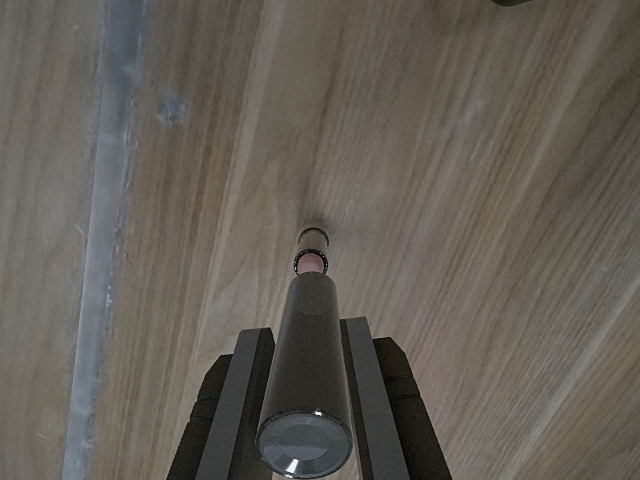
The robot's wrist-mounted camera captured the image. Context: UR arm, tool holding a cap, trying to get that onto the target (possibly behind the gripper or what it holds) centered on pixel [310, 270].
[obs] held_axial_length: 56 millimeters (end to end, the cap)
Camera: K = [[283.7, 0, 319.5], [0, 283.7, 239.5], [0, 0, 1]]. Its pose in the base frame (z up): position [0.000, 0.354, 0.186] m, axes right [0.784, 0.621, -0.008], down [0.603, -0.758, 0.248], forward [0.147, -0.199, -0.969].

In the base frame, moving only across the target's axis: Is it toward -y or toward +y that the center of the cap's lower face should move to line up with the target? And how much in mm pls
+y, 0.4 mm
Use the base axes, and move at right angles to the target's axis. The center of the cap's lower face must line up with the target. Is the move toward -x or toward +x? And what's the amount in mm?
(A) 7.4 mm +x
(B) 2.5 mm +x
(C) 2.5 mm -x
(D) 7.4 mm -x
C
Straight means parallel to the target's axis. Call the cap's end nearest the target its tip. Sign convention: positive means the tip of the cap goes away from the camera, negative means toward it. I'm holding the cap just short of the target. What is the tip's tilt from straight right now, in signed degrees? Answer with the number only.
-4
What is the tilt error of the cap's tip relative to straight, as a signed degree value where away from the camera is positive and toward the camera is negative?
-4°
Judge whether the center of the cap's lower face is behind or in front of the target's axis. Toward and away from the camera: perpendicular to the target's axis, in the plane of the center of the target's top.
Behind
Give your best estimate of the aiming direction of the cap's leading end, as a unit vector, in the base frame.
[-0.05, 0.05, -1.00]
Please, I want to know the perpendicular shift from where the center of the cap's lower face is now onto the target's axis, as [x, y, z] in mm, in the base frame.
[-2.5, 0.4, 0.0]
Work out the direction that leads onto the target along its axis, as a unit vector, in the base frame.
[0.00, 0.00, -1.00]
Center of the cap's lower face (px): (312, 294)
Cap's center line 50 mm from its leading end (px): (306, 416)
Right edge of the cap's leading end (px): (337, 296)
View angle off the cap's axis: 29 deg
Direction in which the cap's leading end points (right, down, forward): [0.00, -0.32, 0.95]
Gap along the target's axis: 19.4 mm
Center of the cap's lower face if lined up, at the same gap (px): (307, 289)
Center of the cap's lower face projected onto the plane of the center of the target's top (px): (314, 274)
